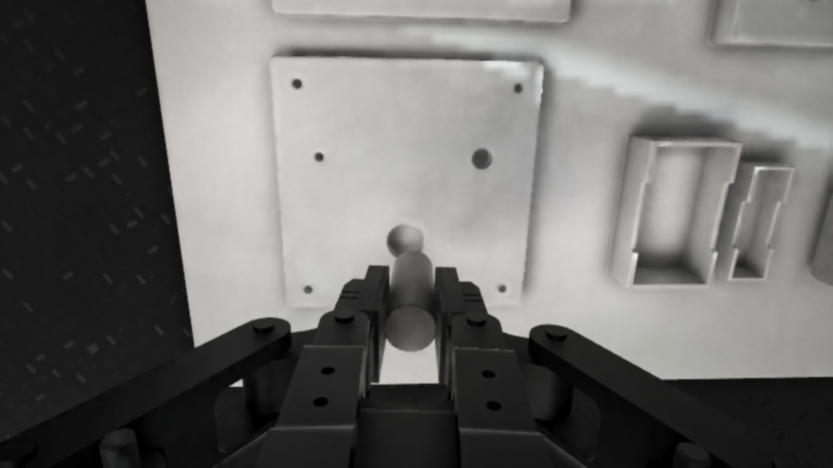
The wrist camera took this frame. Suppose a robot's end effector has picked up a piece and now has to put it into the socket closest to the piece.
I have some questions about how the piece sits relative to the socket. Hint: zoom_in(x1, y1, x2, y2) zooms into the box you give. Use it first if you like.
zoom_in(340, 190, 490, 340)
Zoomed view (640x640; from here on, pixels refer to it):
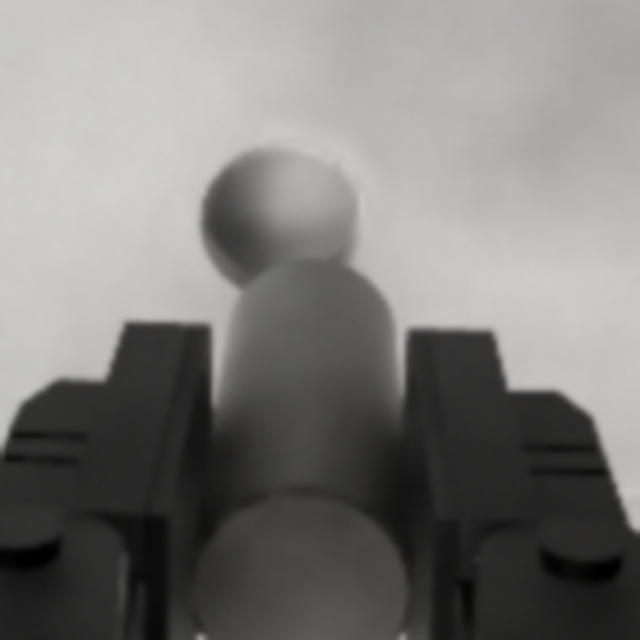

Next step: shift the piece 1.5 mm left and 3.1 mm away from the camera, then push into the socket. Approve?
Not yet. That move goes the wrong way. Tilt the piece's tail end 3 deg right, pivoting on its leading end. Shift the piece 1.5 mm left and 3.1 mm toward the camera. Then guide it straight in.

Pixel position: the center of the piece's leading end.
[311, 337]

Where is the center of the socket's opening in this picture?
[282, 222]

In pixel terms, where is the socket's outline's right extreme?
[363, 212]

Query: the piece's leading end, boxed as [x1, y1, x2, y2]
[226, 257, 396, 416]

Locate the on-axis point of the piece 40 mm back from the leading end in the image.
[303, 531]

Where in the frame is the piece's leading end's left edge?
[226, 345]

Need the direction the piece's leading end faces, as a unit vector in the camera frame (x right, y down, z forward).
[0.01, -0.29, 0.96]

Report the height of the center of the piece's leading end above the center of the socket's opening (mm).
25.5 mm

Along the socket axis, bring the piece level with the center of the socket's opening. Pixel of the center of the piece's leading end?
[300, 248]

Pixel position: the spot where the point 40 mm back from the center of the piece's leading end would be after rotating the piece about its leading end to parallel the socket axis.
[336, 537]
